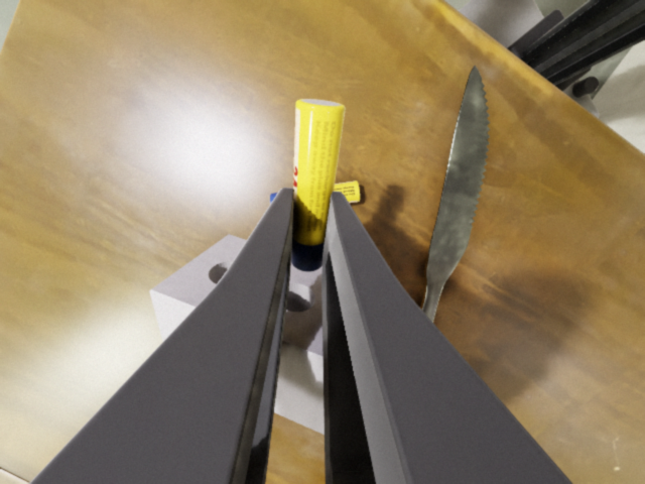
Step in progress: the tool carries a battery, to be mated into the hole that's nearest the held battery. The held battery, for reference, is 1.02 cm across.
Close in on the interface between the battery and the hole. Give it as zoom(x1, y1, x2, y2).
zoom(220, 130, 440, 350)
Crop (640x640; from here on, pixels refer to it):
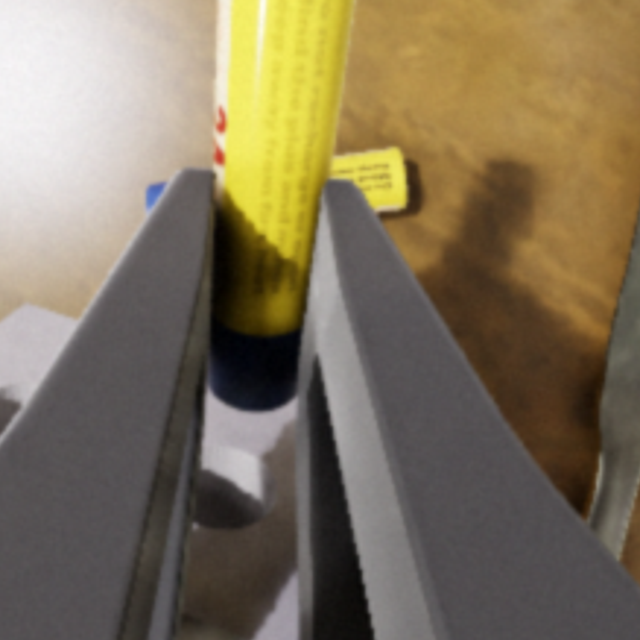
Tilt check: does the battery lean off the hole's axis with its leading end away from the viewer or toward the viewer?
Away
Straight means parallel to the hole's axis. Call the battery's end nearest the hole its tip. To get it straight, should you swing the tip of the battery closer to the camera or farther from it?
closer
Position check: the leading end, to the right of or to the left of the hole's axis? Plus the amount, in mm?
1.7 mm right
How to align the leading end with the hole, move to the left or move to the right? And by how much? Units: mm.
1.7 mm left
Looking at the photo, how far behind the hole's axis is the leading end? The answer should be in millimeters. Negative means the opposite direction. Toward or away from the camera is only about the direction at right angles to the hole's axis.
+0.4
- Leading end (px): [253, 388]
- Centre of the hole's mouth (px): [221, 485]
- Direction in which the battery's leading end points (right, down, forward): [-0.10, 0.80, 0.59]
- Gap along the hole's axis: 14.4 mm
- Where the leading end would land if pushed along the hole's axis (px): [236, 484]
